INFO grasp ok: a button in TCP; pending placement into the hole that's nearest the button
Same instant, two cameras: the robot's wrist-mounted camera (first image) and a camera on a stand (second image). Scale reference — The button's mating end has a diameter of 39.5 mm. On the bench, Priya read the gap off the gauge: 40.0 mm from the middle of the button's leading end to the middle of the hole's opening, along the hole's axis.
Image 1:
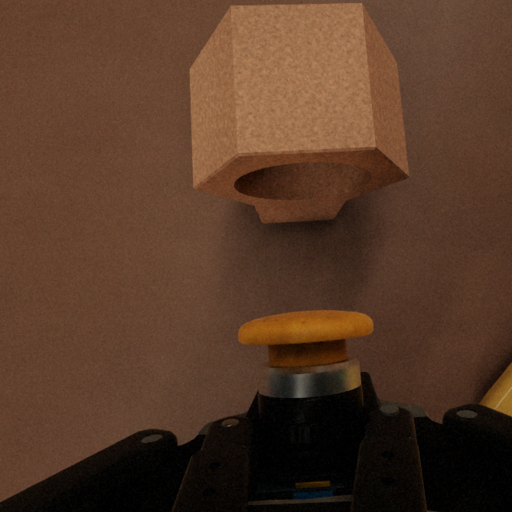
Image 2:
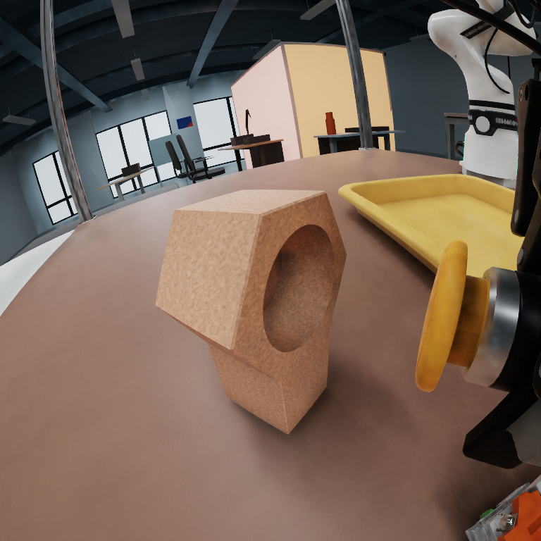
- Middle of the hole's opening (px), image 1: [303, 183]
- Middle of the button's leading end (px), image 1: [304, 310]
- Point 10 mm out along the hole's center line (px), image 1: [305, 214]
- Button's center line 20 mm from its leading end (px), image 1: [309, 381]
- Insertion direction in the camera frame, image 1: [-0.07, -0.99, 0.14]
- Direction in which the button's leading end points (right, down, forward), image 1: [-0.07, -0.98, 0.16]
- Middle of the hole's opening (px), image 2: [305, 290]
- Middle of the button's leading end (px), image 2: [426, 312]
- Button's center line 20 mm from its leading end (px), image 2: [495, 327]
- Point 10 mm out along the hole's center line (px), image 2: [332, 297]
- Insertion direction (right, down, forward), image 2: [-0.78, -0.19, 0.60]
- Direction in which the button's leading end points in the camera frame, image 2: [-0.77, -0.17, 0.61]
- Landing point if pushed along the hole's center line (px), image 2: [300, 280]
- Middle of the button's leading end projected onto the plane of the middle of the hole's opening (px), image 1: [296, 180]
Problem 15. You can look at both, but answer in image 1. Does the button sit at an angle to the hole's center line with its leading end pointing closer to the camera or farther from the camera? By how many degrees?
1° farther
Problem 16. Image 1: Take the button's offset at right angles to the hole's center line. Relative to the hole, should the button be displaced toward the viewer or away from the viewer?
Away from the viewer
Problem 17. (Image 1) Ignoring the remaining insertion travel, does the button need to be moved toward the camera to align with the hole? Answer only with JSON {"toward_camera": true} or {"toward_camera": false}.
{"toward_camera": false}
